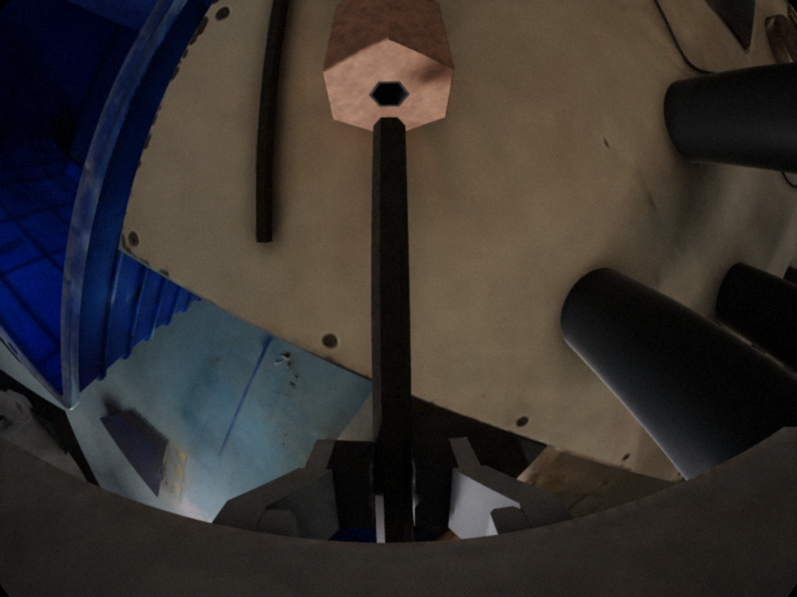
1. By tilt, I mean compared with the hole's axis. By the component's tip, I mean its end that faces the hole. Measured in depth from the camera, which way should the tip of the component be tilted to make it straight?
Away from the camera
